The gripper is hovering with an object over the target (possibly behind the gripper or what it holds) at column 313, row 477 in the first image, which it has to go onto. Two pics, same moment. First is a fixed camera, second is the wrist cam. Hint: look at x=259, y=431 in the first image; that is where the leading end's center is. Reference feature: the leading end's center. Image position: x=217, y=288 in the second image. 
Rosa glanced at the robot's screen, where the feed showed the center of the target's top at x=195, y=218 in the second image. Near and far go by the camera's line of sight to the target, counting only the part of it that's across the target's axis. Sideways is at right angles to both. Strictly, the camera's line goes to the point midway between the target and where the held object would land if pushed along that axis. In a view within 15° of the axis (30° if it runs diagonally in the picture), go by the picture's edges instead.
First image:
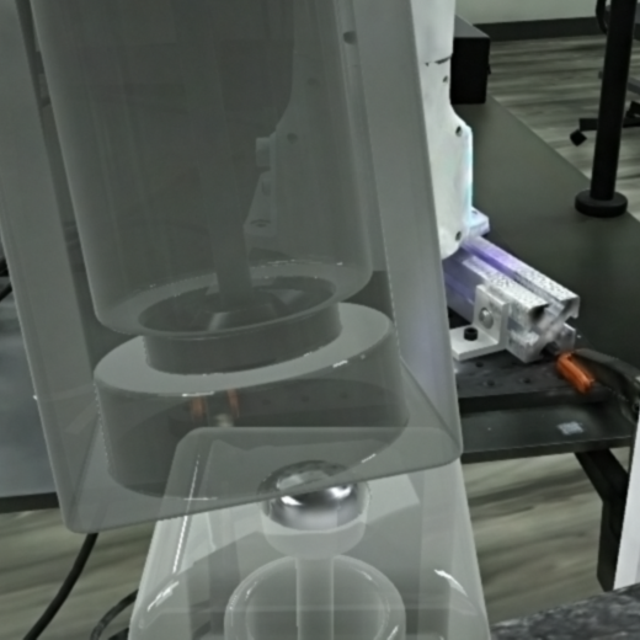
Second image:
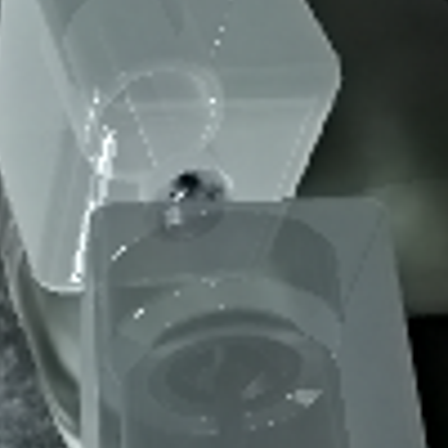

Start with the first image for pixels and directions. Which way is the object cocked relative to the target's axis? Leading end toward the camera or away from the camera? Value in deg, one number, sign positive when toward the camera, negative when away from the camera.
+12
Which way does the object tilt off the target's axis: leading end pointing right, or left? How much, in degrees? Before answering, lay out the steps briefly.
Leading end at x=259, y=431
50 mm back along its center line: x=197, y=58
If it were straight, that would be at x=245, y=65
The difference has a component of 52.5 px left
At about 8.4 px/mm, that's 52.5 / 8.4 = 6.2 mm
Its rear end leans asin(6.2 / 50) = 7° that way, so its leading end points right
Answer: right, 7°
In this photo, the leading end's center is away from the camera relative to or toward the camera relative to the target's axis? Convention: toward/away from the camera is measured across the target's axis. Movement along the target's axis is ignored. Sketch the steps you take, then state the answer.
The first image: leading end at x=259, y=431, target at x=313, y=477
The second image: leading end at x=217, y=288, target at x=195, y=218
Let g be the gap along the axis, d the offset away from the first image's camera, and s the offset to the right in the first image
s ≈ -7.4 mm
In the first image it looks 6.4 mm out along the axis: 0.81 g + 0.58 d + 0.02 s = 6.4
In the second image it looks -1.3 mm across the axis (right is positive): -0.89 d + 0.46 s = -1.3
Solving: g = 9.8 mm, d = -2.4 mm
Answer: toward
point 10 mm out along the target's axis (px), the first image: x=313, y=418
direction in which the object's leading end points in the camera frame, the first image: [0.13, 0.96, 0.23]
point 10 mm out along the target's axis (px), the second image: x=213, y=260
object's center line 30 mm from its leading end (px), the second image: x=231, y=440
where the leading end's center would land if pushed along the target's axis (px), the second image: x=199, y=248
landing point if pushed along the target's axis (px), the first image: x=261, y=489
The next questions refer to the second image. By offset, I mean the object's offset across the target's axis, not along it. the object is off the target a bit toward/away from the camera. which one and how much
away, 7.6 mm
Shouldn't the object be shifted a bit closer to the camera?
Yes
